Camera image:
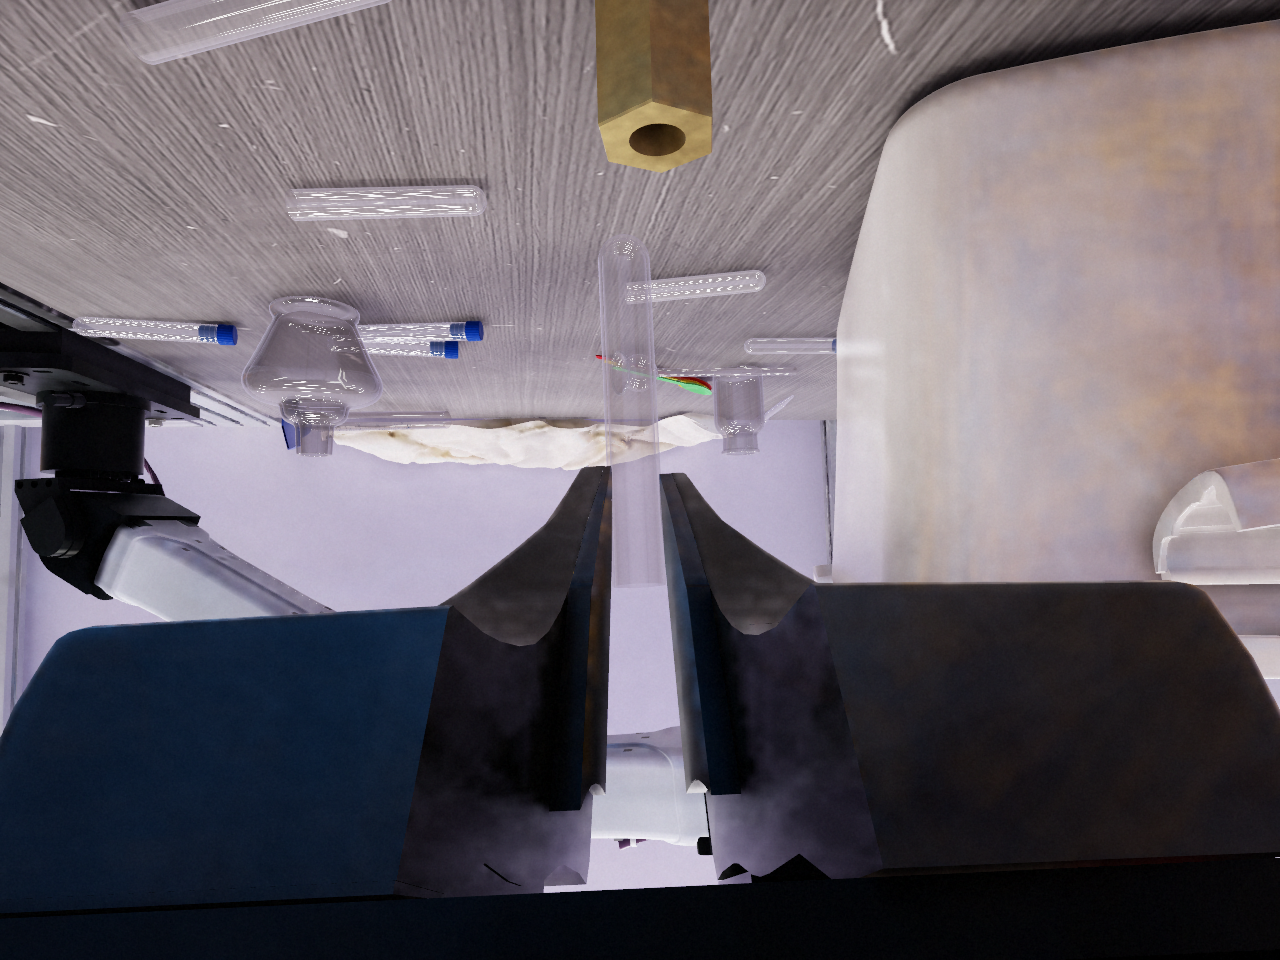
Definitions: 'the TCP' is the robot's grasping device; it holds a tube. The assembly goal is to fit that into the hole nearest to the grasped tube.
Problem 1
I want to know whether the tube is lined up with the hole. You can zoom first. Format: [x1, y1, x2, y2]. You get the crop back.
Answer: [400, 60, 830, 490]
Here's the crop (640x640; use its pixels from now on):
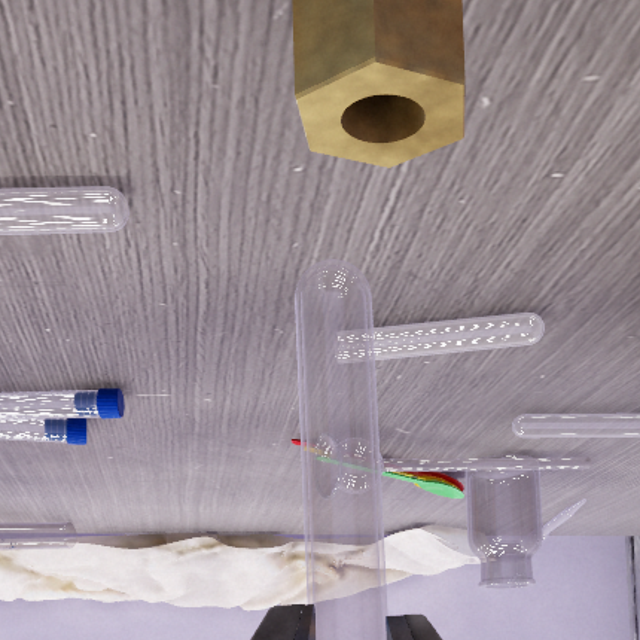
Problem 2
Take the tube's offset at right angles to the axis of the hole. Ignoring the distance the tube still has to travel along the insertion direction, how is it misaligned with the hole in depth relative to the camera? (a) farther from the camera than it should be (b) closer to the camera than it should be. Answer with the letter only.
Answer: a
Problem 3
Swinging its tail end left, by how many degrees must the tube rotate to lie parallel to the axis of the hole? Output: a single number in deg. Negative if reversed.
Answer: 1
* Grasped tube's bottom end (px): (331, 262)
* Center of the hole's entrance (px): (383, 119)
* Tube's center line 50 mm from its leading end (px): (346, 590)
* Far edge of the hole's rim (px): (382, 143)
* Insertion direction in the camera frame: [-0.03, -1.00, 0.08]
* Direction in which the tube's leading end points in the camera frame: [-0.05, -1.00, 0.07]
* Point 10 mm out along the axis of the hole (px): (385, 184)
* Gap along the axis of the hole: 19.9 mm
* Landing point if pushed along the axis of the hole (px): (328, 136)
